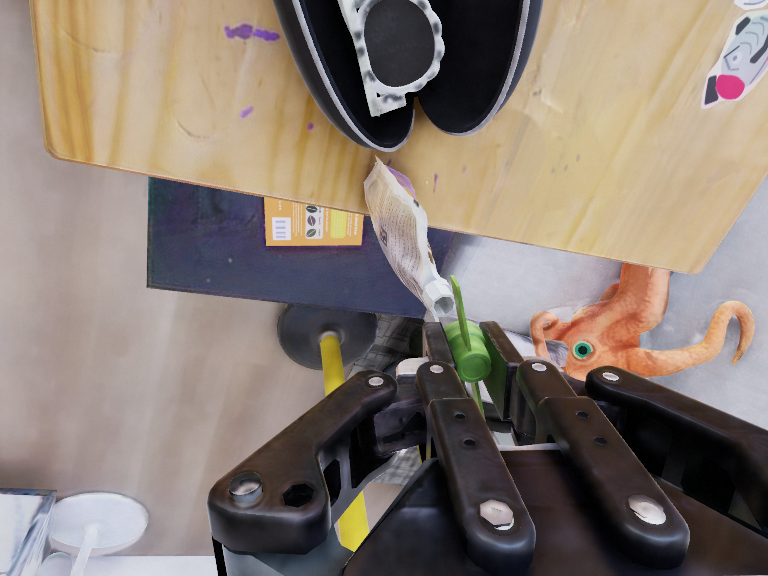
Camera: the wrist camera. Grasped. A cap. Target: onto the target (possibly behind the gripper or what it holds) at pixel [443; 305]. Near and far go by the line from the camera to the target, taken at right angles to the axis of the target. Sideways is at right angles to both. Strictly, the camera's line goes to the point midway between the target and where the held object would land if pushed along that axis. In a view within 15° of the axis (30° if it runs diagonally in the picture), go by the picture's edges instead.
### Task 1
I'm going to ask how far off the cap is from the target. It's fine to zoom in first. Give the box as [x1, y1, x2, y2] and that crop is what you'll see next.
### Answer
[410, 290, 530, 410]
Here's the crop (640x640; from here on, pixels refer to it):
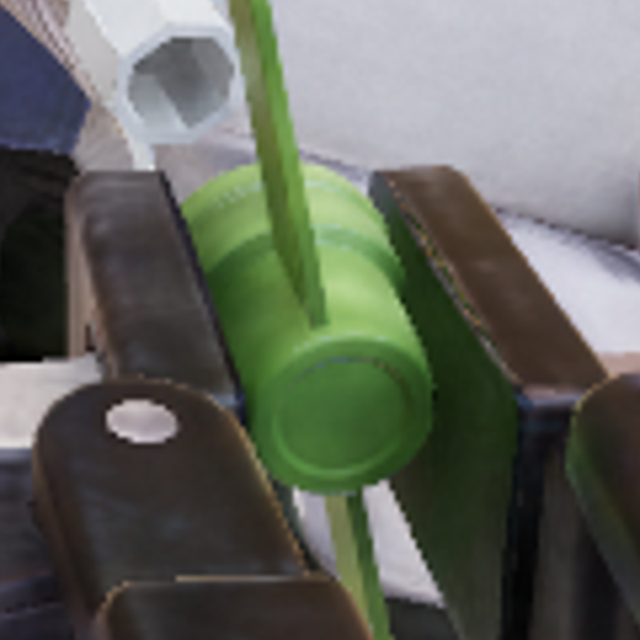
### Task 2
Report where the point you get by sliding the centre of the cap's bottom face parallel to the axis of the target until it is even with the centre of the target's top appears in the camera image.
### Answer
(163, 96)
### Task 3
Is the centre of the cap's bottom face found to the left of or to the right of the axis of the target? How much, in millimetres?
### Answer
1.7 mm left
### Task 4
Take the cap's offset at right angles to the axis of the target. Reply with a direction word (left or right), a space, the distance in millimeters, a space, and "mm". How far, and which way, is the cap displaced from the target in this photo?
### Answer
left 1.7 mm
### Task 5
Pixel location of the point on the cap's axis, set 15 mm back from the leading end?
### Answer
(324, 378)
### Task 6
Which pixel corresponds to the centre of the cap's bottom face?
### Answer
(265, 266)
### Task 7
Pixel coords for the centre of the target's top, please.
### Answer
(179, 84)
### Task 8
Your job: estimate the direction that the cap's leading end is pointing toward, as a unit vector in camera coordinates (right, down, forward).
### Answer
[-0.10, -0.39, 0.91]
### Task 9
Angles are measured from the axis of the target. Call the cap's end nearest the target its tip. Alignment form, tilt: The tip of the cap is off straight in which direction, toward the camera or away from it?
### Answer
The tip is off straight by 10° away from the camera.
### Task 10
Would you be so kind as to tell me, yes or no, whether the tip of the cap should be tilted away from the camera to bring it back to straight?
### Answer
No
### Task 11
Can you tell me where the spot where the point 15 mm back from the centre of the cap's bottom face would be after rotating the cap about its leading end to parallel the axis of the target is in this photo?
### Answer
(345, 399)
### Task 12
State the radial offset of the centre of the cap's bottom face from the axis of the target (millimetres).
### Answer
1.7
